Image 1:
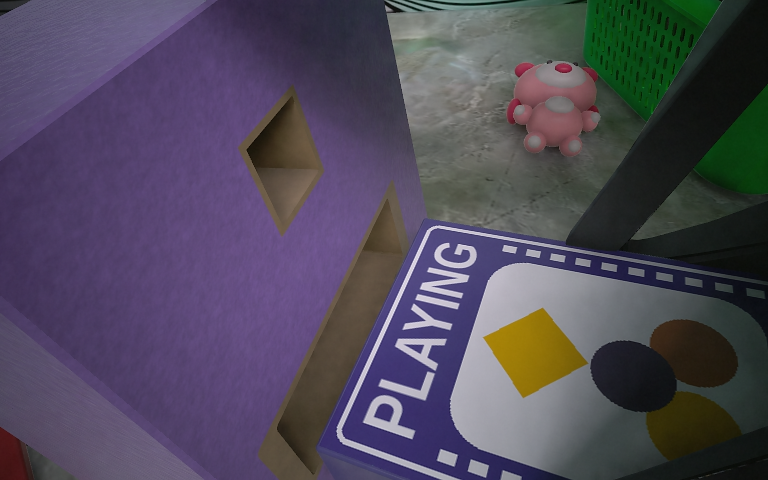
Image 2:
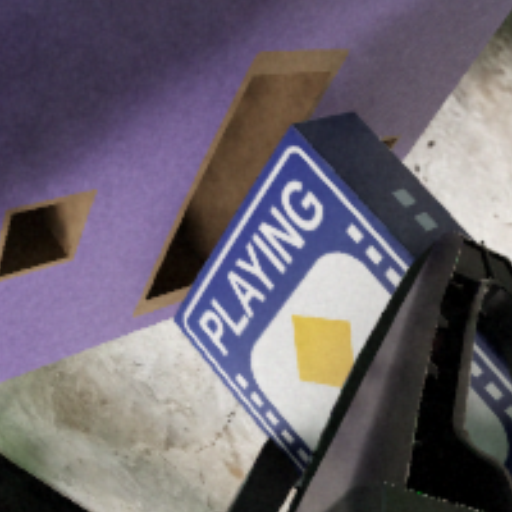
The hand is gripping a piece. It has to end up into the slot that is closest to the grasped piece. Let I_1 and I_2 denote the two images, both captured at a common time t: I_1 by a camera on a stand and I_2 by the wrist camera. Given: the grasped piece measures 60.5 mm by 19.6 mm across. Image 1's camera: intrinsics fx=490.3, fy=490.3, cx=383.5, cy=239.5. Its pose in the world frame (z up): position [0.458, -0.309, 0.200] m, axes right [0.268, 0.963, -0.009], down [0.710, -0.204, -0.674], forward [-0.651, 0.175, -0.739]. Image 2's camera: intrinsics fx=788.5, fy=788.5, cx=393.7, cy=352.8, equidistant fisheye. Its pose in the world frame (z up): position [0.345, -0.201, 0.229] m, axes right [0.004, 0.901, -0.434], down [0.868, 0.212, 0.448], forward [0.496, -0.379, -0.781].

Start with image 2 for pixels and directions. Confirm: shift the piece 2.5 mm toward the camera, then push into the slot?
Not yet. Tilt the piece's tail end 5.3° toward the camera, pivoting on its leading end. Then make that move, and push it straight in.
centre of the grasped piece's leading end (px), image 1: [384, 337]
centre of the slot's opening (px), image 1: [354, 321]
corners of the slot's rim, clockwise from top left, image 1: [387, 197], [403, 255], [313, 476], [275, 429]
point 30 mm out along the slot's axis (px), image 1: [484, 342]
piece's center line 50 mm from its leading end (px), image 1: [626, 401]
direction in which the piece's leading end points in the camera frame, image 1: [-0.92, -0.17, 0.36]
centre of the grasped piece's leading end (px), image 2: [254, 220]
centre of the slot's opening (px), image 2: [230, 191]
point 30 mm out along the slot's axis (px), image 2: [317, 294]
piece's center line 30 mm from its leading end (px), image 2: [345, 326]
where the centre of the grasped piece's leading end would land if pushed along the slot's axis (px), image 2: [233, 195]
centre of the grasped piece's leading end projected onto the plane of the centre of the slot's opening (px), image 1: [354, 332]

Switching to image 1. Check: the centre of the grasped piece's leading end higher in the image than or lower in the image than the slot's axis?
lower

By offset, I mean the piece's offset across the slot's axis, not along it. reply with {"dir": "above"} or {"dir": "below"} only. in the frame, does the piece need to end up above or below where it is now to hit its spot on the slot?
{"dir": "above"}
